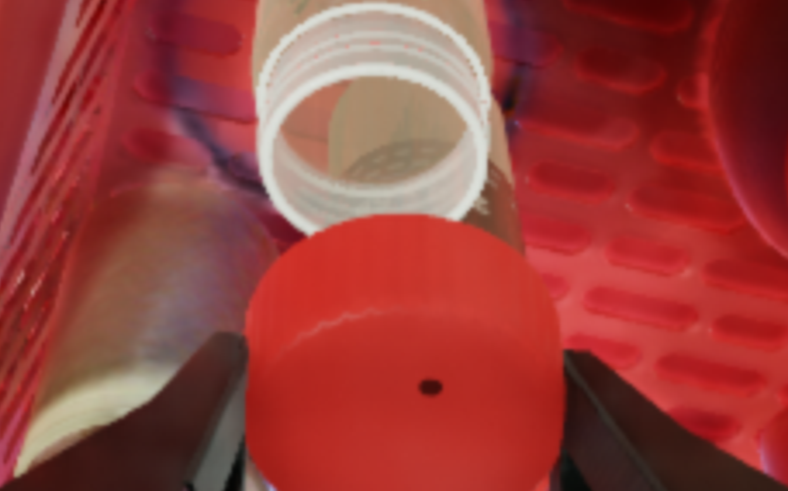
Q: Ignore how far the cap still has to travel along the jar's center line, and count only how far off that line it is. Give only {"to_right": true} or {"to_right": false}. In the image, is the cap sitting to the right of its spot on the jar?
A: {"to_right": true}

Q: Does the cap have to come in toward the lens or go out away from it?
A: in

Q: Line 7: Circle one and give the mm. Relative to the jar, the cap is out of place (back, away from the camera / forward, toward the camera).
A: Back, away from the camera, 9 mm
